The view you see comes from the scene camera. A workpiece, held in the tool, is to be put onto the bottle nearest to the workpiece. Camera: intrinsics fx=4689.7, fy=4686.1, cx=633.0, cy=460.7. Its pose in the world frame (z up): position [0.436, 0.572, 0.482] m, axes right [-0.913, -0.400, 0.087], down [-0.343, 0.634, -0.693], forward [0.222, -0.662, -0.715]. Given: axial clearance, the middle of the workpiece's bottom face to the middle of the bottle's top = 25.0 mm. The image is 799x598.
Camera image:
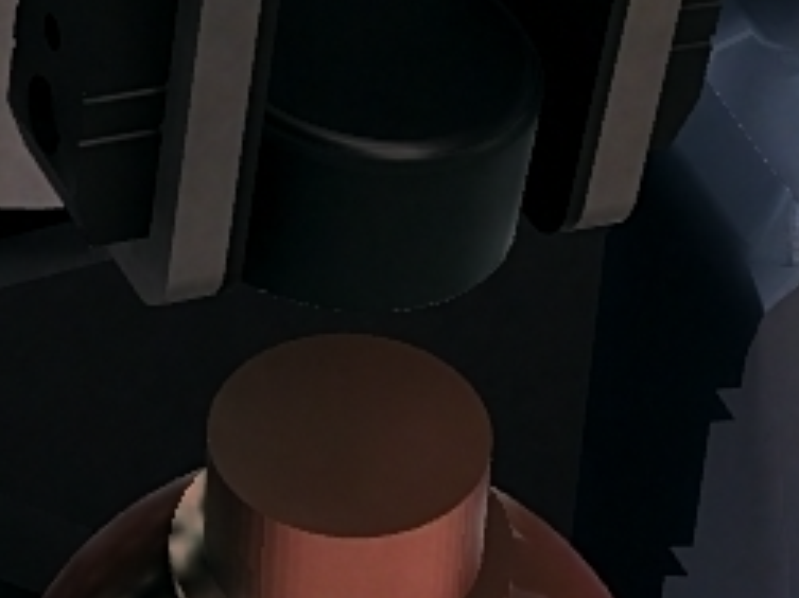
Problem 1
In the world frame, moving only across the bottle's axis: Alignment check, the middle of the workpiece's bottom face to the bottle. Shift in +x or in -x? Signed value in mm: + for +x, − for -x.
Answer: -3.5
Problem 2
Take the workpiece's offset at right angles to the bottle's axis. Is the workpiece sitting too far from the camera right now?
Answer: Yes
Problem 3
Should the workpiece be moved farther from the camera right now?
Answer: No
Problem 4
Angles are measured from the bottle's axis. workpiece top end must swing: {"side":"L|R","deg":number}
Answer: {"side":"L","deg":6.5}
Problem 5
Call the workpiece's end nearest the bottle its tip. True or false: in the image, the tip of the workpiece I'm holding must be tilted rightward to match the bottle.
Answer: True
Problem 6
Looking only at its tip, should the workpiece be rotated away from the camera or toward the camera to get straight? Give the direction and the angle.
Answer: Away from the camera, 5.0°
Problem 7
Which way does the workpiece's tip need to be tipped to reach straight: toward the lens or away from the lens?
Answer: Away from the lens, by 5.0°.
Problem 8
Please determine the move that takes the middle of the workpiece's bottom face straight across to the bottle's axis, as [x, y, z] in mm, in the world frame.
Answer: [-3.5, 2.1, 0.0]
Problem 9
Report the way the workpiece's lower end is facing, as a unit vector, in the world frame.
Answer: [0.07, 0.12, -0.99]
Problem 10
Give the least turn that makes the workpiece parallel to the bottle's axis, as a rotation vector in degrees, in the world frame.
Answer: [-7, 4, 0]
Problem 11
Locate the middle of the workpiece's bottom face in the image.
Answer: (336, 197)
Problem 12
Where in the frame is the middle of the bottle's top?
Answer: (350, 433)
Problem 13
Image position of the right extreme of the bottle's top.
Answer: (493, 442)
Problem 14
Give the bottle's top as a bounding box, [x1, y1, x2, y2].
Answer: [207, 333, 493, 537]
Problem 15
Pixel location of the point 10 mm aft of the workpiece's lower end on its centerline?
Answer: (355, 103)
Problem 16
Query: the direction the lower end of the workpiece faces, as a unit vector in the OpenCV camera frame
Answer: [-0.20, 0.74, 0.64]
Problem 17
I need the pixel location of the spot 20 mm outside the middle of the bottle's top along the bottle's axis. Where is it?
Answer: (360, 268)
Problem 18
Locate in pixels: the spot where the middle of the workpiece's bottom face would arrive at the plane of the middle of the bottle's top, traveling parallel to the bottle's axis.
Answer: (324, 405)
